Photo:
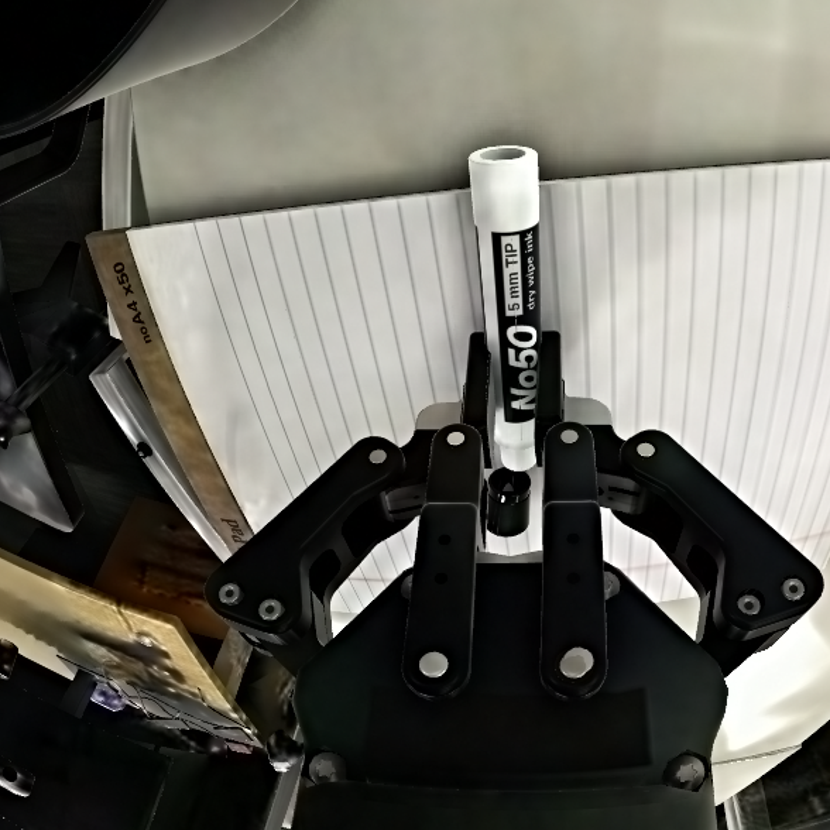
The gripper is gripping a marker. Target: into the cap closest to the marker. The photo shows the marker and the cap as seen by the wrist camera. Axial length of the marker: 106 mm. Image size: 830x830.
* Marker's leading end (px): (519, 458)
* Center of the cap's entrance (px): (509, 480)
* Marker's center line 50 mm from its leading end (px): (513, 339)
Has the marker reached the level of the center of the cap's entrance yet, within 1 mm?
No
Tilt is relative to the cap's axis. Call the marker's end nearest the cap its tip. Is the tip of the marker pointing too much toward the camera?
No
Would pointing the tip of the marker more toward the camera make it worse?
No
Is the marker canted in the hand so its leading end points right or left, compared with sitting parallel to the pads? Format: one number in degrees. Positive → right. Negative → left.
+1
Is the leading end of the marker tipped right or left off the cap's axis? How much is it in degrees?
Right, 6 degrees
